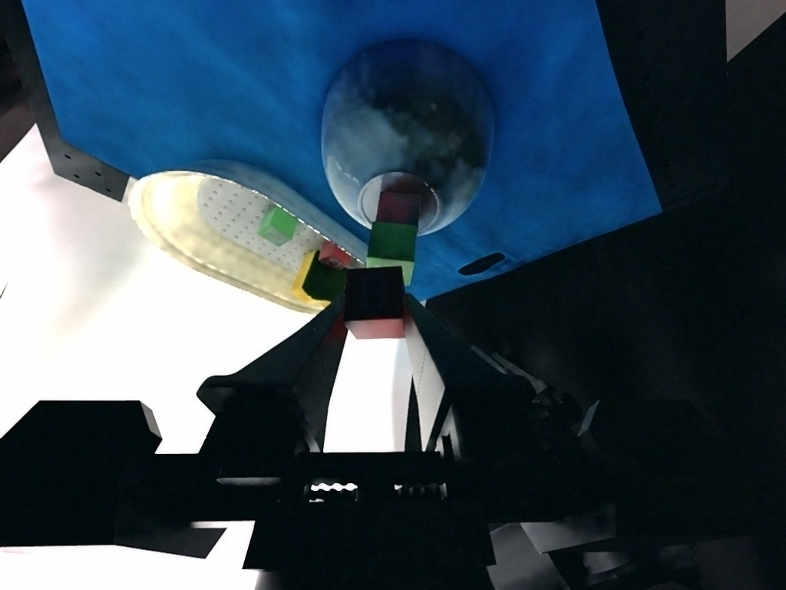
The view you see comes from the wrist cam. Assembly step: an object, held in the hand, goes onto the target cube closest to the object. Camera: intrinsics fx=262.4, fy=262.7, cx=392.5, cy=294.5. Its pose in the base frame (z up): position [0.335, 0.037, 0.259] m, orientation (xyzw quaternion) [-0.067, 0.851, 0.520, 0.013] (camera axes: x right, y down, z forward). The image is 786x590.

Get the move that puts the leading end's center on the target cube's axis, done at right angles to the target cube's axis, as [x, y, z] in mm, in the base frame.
[-6.1, 15.4, 0.0]
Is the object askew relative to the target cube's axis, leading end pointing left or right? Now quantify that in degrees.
Left, 5°
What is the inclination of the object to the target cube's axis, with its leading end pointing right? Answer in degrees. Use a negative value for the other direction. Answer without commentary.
-5
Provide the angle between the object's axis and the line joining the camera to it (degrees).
59°
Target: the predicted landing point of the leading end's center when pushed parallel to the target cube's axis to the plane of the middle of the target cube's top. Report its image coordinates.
x=381, y=258
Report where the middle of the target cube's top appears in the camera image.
x=389, y=272
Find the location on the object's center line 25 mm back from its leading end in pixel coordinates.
x=377, y=322
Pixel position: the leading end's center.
x=378, y=281
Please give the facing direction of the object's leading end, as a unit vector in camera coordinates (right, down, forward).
[0.00, -0.89, 0.46]
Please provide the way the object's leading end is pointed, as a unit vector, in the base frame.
[0.09, 0.01, -1.00]
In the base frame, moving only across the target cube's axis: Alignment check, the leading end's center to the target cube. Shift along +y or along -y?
+y
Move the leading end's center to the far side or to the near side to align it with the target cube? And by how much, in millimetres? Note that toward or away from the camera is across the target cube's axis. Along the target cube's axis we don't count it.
Far side, 15.5 mm
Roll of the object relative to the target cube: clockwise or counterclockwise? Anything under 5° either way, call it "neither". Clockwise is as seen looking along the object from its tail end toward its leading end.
Counterclockwise
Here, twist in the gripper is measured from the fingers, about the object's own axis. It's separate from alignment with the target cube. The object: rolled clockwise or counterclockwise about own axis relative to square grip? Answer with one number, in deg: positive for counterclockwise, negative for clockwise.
8
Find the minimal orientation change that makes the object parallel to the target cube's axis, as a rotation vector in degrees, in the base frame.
[-1, 5, 0]
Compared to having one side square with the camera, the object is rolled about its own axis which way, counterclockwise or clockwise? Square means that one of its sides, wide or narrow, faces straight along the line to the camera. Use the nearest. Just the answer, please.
Counterclockwise
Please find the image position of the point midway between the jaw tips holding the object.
x=381, y=297
